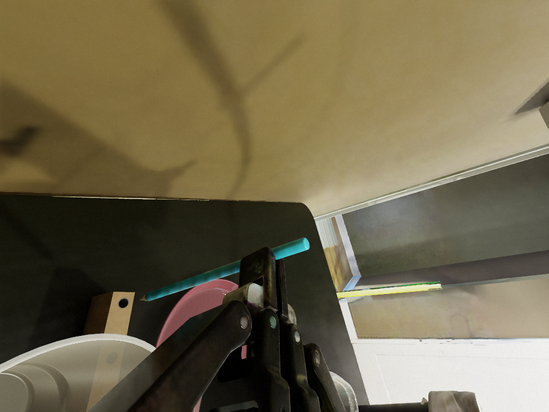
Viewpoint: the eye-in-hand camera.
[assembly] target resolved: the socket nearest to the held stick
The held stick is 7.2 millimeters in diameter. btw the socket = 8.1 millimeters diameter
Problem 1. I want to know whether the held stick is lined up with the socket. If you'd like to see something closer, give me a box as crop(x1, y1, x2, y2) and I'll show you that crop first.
crop(80, 250, 180, 350)
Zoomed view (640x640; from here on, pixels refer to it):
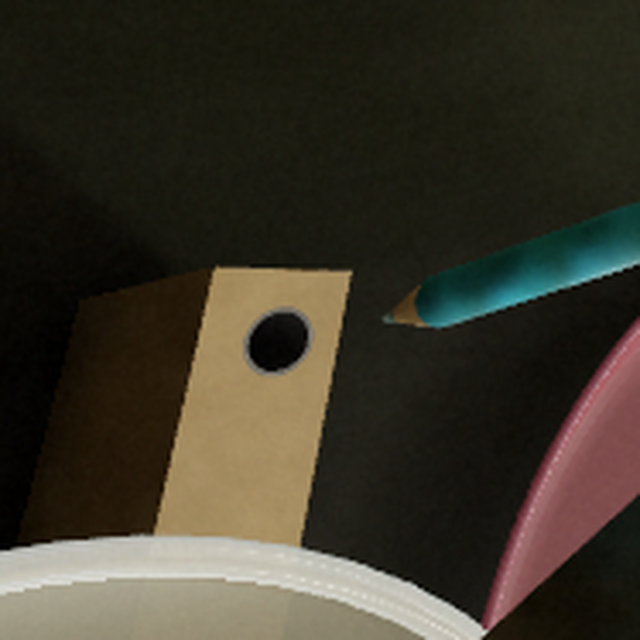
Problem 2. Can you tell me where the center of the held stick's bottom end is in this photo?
(385, 319)
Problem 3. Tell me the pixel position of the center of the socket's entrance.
(278, 341)
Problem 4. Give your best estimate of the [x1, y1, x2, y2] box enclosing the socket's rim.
[248, 311, 308, 371]
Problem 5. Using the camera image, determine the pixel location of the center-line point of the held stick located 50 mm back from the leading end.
(594, 247)
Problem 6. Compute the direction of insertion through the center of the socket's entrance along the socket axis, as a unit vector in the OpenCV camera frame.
[-0.81, 0.30, 0.50]
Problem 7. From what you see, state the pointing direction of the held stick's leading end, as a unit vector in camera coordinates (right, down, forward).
[-0.81, 0.37, 0.46]
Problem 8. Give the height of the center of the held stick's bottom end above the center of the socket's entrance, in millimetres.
19.9 mm
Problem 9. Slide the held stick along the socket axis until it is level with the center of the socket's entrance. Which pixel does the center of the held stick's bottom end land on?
(317, 331)
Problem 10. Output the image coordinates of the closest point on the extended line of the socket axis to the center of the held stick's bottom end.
(346, 329)
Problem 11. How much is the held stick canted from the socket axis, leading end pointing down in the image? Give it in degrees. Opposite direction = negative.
4
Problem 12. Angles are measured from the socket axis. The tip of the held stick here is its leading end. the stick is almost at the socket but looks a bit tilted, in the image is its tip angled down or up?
its tip is angled down.
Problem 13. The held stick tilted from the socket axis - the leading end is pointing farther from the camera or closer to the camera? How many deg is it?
Closer, 1°
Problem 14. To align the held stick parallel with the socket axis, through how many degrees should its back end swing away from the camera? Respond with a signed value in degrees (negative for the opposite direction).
-1
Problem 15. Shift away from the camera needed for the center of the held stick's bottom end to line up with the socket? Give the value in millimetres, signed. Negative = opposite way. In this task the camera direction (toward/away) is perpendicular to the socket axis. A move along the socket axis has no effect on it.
-5.3
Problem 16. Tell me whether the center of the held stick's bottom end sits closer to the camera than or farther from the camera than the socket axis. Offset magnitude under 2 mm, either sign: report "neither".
Farther
